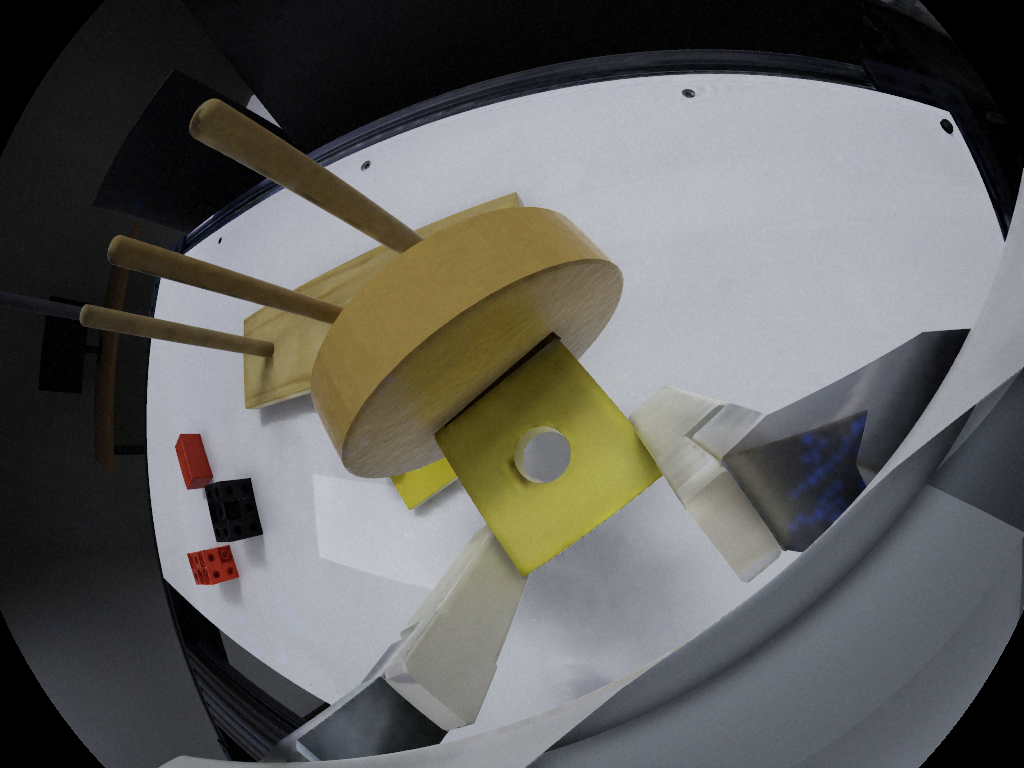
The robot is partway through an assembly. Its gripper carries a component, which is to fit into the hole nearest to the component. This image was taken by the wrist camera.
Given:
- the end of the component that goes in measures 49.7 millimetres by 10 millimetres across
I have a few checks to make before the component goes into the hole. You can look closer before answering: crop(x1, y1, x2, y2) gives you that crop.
crop(350, 270, 660, 580)
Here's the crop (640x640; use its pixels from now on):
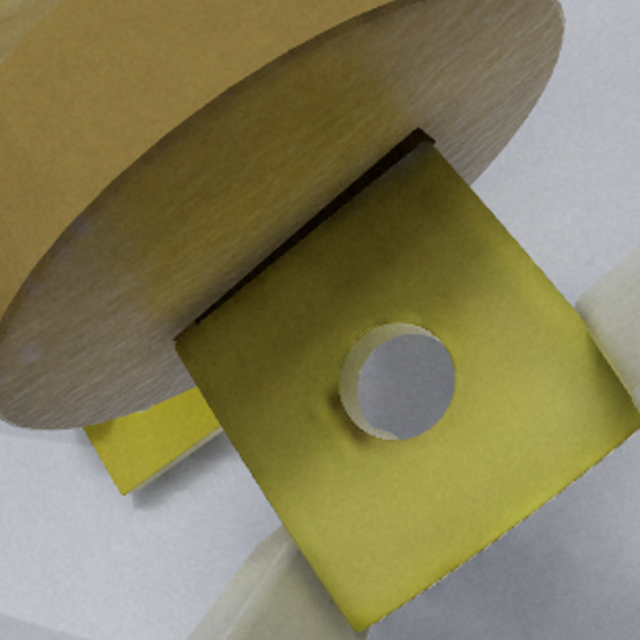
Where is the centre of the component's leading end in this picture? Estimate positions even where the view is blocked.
(307, 253)
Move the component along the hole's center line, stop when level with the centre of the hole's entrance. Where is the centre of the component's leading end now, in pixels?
(297, 239)
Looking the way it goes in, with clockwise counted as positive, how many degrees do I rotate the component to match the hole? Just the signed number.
-8.9
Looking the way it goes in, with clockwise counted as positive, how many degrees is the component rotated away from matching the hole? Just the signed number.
+8.9
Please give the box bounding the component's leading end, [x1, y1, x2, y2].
[170, 137, 440, 355]
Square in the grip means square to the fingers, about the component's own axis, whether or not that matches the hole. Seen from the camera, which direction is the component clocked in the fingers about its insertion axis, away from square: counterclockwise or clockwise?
clockwise
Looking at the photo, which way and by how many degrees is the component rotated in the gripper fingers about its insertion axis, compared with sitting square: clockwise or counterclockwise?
clockwise, 7.6°
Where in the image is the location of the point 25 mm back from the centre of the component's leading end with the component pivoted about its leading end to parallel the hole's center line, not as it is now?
(404, 385)
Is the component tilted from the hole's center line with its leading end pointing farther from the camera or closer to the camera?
Farther
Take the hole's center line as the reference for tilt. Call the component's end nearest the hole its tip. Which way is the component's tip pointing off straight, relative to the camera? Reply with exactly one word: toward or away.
away
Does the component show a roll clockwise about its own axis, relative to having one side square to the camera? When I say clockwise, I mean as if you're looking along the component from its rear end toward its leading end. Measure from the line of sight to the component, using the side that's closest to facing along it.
No
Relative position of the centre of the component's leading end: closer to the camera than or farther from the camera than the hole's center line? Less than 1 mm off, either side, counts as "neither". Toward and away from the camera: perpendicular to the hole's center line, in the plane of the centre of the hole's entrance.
Closer
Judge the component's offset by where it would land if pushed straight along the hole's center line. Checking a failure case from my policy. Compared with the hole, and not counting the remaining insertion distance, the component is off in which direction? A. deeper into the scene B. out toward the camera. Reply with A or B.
B
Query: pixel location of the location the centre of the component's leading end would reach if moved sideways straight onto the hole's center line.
(312, 256)
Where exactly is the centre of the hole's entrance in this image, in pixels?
(302, 242)
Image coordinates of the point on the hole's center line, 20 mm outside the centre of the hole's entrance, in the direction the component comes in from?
(376, 344)
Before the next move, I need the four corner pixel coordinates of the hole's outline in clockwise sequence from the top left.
(169, 341), (418, 126), (436, 141), (206, 338)
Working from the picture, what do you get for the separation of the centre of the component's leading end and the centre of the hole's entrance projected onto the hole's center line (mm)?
2.8
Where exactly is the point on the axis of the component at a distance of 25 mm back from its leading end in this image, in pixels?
(401, 382)
